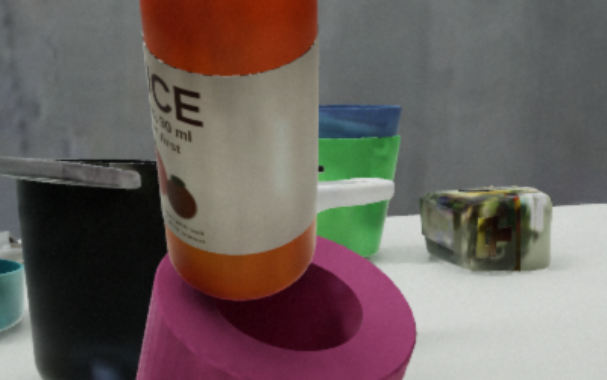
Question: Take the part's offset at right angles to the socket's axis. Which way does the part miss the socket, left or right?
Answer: left
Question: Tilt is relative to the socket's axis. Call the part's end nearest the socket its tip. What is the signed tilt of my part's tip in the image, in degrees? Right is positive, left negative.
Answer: 12°
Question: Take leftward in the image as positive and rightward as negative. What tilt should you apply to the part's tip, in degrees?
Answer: 12°
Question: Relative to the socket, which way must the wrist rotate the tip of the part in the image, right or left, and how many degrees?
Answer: Left, 12 degrees
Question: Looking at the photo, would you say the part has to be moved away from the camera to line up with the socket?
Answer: No
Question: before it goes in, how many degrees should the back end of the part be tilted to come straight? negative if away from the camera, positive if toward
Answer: -8°
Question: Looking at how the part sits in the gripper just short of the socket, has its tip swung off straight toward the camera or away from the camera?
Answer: Its tip has swung 8° away from the camera.
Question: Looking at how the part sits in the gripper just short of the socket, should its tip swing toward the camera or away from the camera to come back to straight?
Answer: Its tip should swing 8° toward the camera.
